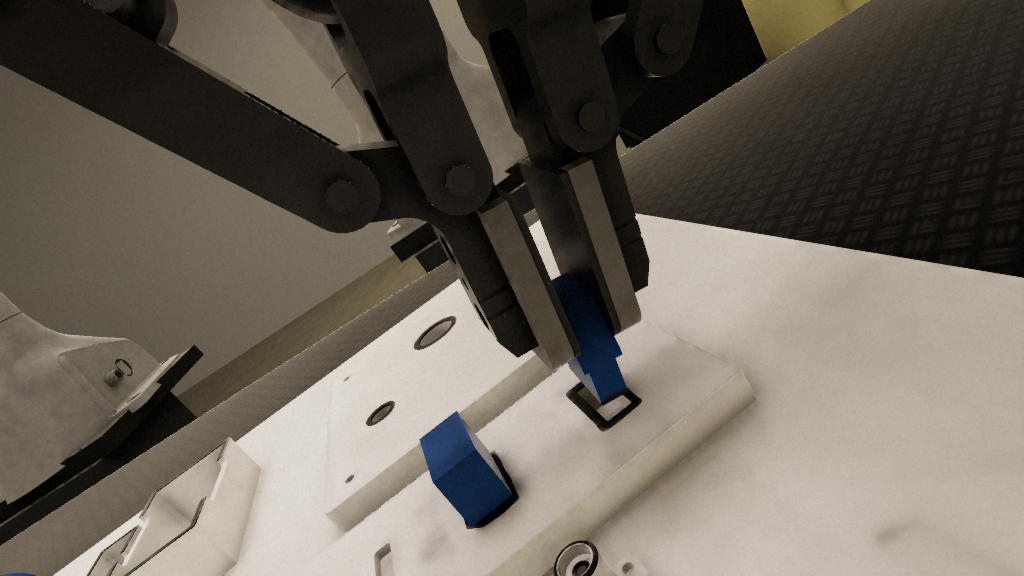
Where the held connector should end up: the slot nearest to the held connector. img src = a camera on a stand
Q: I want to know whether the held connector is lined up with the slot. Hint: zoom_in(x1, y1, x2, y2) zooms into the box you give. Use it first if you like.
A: zoom_in(480, 250, 710, 480)
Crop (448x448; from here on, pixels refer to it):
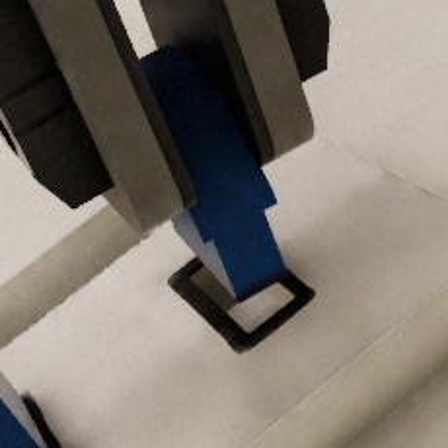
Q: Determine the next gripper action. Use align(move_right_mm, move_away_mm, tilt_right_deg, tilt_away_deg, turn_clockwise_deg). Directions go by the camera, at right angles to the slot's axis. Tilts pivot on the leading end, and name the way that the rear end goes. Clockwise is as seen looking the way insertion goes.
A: align(-1.3, 7.2, -9, 5, -2)
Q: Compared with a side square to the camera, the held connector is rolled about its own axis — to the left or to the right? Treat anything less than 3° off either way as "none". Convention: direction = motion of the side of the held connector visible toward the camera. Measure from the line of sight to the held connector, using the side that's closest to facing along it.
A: Right
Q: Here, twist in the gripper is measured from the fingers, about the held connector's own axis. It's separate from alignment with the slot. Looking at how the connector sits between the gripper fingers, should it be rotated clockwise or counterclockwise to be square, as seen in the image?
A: Counterclockwise
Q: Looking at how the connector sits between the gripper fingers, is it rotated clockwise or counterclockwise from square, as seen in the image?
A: Clockwise
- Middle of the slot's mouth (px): (238,284)
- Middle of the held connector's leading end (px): (229,252)
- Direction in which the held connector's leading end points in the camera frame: [0.38, 0.83, 0.41]
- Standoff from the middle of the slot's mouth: 9 mm
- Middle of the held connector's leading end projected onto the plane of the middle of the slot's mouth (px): (265,306)
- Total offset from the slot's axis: 7 mm
